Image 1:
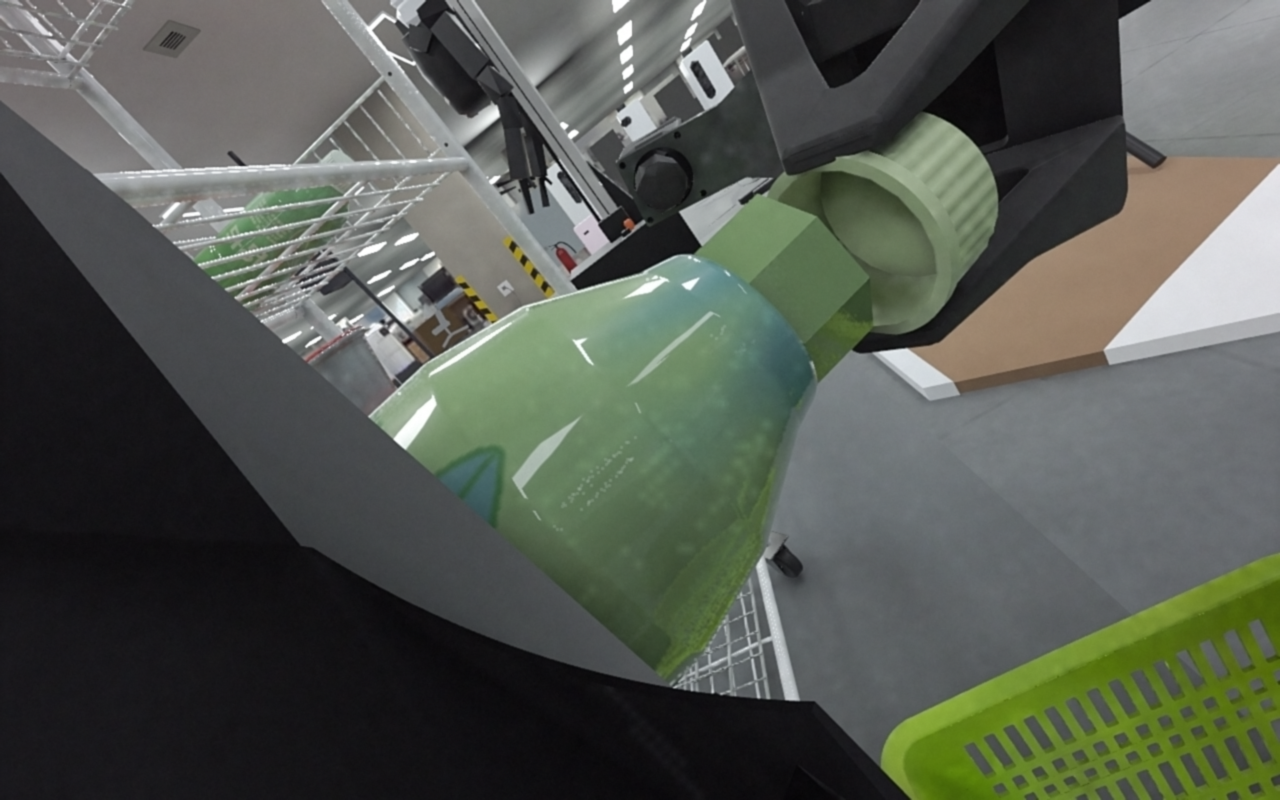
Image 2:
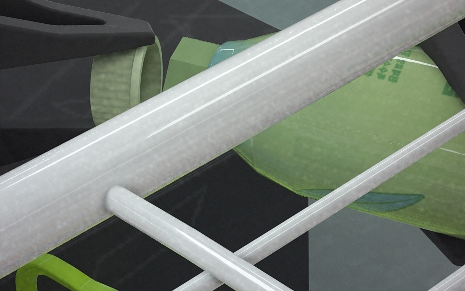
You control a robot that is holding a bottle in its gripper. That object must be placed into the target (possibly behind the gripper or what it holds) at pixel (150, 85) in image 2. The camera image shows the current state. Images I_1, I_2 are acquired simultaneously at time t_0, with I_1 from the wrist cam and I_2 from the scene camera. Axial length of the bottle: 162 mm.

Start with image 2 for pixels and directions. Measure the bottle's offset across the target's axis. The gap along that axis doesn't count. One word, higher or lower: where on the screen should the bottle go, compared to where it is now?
lower
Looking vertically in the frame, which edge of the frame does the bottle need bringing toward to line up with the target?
The bottom edge
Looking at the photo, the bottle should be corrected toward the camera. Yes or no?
No
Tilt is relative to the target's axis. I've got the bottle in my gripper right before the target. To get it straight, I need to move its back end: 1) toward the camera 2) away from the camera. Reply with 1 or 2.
2
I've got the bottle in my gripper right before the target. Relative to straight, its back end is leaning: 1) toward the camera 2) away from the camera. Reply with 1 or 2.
1
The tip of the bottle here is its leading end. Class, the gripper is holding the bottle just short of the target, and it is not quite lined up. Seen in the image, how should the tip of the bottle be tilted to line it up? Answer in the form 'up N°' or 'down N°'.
down 9°
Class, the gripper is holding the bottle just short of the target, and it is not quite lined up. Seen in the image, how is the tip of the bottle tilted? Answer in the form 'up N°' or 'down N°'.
up 9°
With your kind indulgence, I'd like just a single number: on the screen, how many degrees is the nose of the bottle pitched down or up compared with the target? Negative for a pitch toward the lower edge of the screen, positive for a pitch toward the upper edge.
+9°
